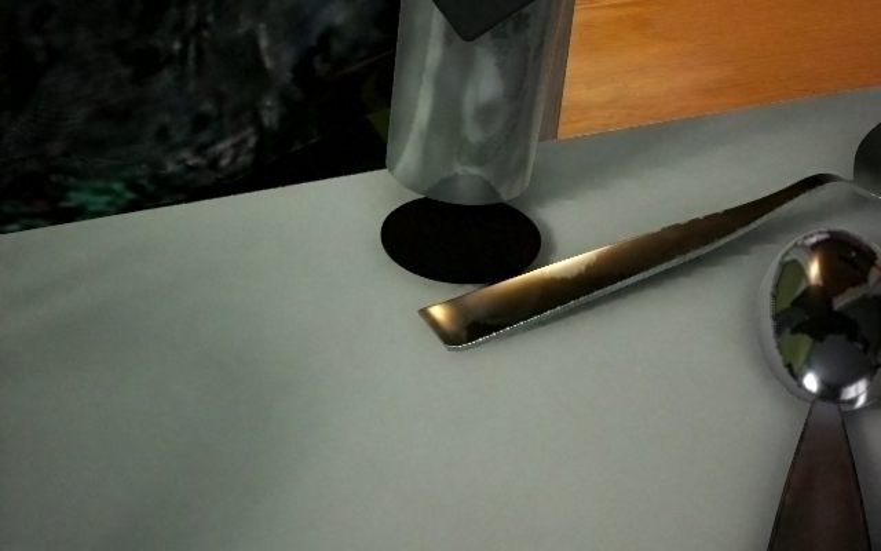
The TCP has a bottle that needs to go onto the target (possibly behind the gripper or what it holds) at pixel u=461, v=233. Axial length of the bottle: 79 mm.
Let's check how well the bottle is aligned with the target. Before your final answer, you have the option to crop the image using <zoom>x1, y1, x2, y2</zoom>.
<zoom>340, 0, 670, 330</zoom>
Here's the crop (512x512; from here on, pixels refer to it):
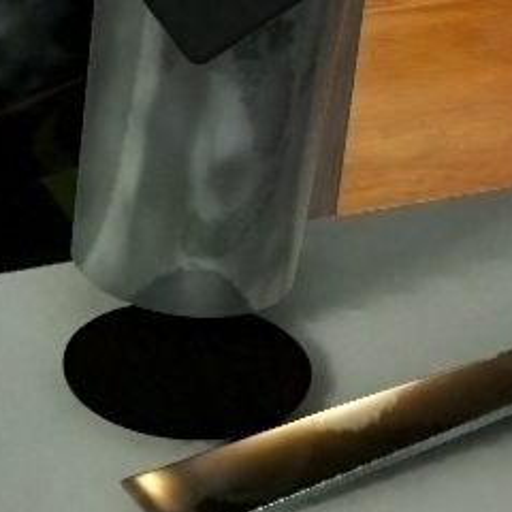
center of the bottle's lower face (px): (182, 260)
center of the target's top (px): (187, 361)
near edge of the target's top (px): (183, 432)
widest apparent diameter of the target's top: 248 px
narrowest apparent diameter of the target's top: 130 px
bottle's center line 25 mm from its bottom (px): (206, 94)
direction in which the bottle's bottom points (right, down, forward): [-0.12, 0.82, 0.55]
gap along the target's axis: 3.2 mm
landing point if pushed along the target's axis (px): (181, 280)
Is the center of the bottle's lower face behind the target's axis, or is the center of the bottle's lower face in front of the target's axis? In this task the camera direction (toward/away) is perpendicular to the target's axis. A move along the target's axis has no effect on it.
behind
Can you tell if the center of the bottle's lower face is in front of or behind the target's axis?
behind
